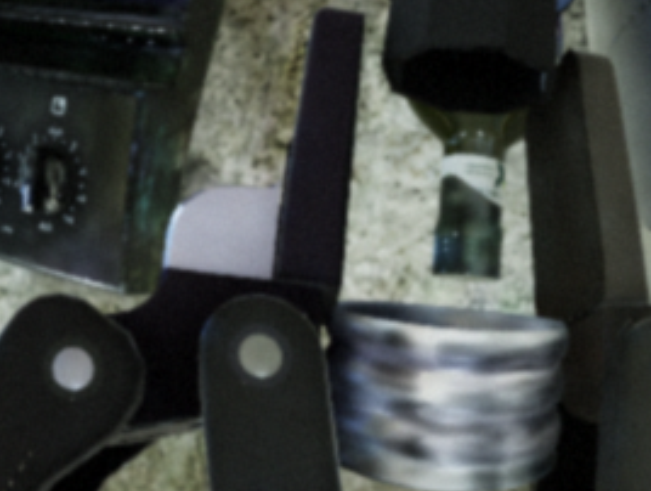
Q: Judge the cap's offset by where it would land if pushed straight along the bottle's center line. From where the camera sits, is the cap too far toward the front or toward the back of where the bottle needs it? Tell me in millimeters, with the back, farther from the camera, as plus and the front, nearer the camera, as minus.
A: +1.9 mm

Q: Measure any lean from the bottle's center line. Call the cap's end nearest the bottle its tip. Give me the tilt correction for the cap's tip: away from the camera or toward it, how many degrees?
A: Away from the camera, 8°

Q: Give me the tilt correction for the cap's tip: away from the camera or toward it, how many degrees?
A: Away from the camera, 8°

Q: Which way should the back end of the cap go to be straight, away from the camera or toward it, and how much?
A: Toward the camera, 8 degrees.
